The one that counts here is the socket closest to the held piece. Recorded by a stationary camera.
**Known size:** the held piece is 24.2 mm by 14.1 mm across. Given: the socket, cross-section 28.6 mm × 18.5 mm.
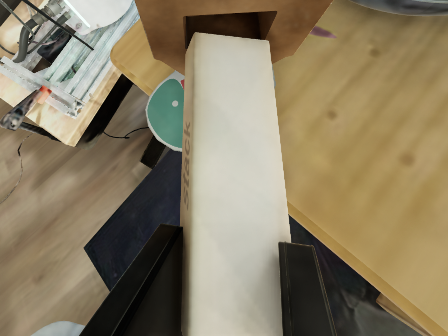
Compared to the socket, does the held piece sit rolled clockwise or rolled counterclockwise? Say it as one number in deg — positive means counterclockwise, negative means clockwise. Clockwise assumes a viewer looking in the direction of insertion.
-14.3
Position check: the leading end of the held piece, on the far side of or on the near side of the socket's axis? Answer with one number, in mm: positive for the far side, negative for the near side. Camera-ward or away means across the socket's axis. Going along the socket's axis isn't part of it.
0
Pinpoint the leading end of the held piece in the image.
[224, 47]
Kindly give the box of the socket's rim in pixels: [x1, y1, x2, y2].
[182, 10, 278, 49]
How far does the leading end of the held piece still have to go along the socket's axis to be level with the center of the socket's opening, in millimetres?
6 mm
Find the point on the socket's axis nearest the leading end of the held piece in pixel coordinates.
[226, 46]
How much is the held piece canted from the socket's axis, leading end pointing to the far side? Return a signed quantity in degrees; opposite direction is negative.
-2.7
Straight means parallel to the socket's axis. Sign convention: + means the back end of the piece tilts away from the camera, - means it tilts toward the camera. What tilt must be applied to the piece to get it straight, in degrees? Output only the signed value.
-2.7
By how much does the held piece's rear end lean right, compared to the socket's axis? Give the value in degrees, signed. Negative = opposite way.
-1.3
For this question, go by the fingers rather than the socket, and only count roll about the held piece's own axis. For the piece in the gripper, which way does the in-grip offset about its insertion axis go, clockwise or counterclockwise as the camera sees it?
clockwise
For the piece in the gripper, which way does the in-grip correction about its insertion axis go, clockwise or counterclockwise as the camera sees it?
counterclockwise
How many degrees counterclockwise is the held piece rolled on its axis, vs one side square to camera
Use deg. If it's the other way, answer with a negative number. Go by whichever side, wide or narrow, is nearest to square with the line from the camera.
-21.6
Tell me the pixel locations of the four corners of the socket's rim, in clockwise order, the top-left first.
[182, 16], [278, 10], [261, 46], [185, 49]
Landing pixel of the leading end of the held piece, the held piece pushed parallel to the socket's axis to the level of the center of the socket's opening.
[223, 33]
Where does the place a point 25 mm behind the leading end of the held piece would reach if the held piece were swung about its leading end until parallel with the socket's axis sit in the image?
[228, 118]
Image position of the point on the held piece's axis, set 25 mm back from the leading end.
[226, 119]
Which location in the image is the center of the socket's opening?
[225, 32]
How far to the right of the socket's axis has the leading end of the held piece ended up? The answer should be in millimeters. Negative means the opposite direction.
-1
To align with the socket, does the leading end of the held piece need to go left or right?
Right
